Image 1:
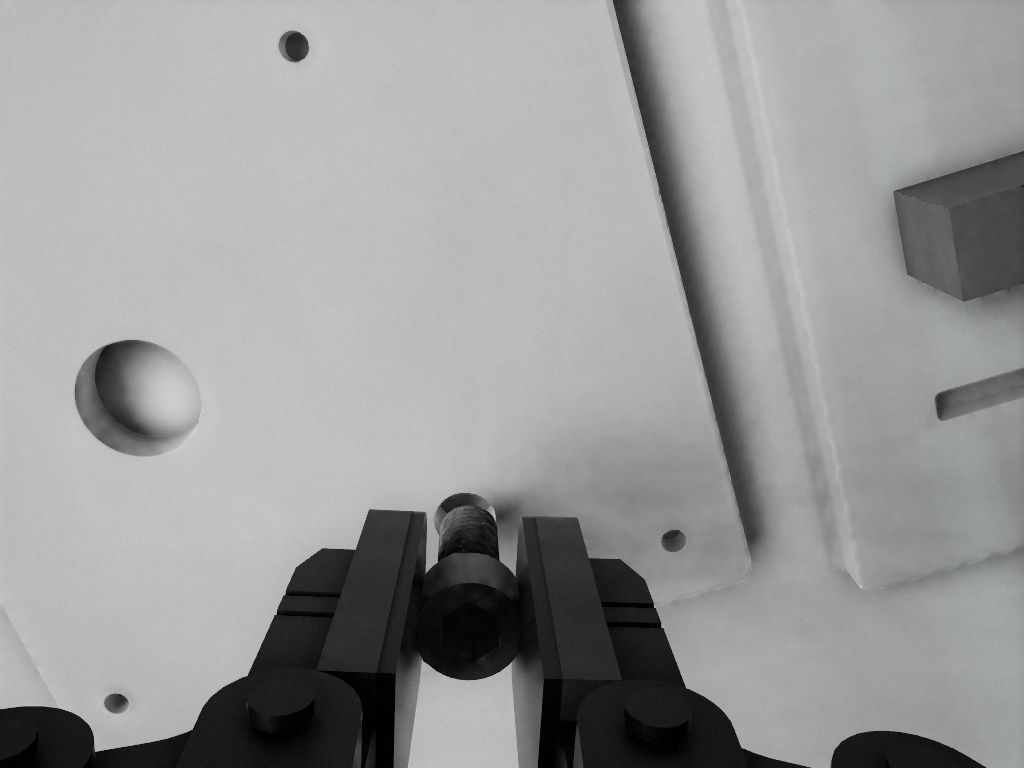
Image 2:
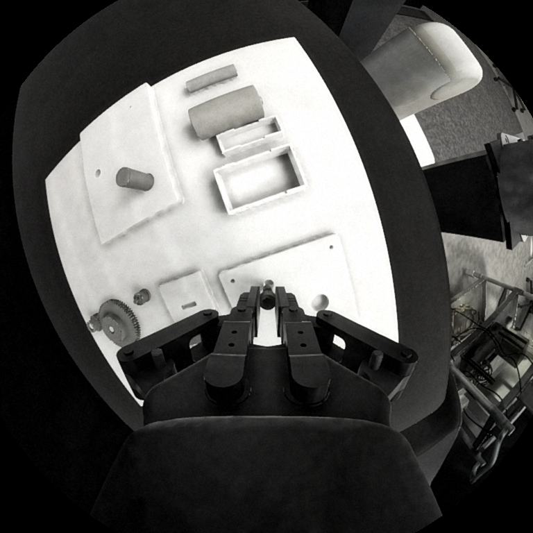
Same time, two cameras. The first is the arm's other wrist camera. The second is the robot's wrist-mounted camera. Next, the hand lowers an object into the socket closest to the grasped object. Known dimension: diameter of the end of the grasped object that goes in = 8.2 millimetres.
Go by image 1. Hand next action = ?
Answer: Tilt the object's back end 3 degrees away from the camera, pivoting on its leading end. Shift the object 1.5 mm away from the camera. Then guide it straight in.
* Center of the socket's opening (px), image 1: (465, 520)
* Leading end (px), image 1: (468, 529)
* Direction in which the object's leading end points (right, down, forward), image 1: [-0.05, -0.27, 0.96]
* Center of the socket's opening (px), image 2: (268, 284)
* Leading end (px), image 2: (268, 288)
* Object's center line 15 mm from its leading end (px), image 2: (267, 295)
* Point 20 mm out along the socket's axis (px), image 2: (268, 292)
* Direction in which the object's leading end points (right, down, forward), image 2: [0.03, -0.27, 0.96]
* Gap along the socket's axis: 5.9 mm
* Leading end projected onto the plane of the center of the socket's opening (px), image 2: (268, 286)
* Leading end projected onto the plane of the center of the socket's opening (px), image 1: (468, 511)
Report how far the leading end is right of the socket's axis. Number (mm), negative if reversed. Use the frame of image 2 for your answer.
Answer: -0.3
